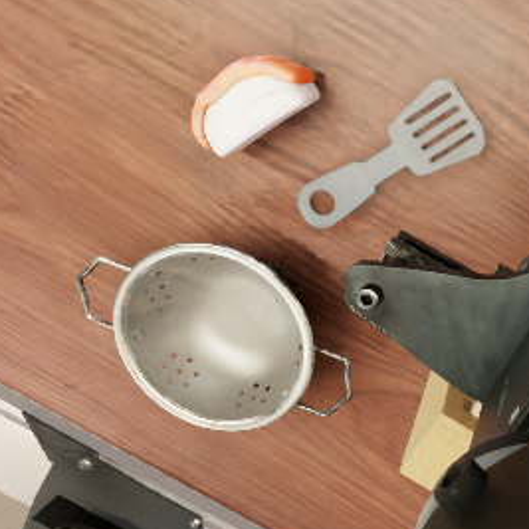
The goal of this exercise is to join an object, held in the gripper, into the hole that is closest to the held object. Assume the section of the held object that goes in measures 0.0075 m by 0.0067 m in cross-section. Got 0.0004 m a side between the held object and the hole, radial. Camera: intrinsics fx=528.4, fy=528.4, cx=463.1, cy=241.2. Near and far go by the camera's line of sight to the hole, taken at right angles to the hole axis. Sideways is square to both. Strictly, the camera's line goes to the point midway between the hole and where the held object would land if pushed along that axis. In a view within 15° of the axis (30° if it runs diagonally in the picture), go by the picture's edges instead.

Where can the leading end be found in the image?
(479, 414)
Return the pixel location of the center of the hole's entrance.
(473, 408)
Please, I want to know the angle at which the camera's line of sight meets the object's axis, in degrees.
50 degrees
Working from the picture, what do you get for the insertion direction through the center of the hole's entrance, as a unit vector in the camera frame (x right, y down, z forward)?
[-0.52, 0.80, 0.29]
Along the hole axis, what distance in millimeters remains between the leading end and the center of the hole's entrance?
2 mm
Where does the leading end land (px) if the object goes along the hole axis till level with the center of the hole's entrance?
(476, 417)
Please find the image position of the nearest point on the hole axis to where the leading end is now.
(475, 405)
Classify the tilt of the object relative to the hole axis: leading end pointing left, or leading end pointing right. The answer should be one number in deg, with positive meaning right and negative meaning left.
0
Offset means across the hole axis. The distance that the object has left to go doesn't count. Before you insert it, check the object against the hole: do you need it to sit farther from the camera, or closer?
Farther
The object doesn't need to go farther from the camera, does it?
Yes, it does.
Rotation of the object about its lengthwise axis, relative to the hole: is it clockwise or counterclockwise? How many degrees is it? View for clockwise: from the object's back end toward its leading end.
Can't tell exactly from this view: probably between 31 degrees clockwise and 11 degrees counterclockwise. A closer look or another angle would help.
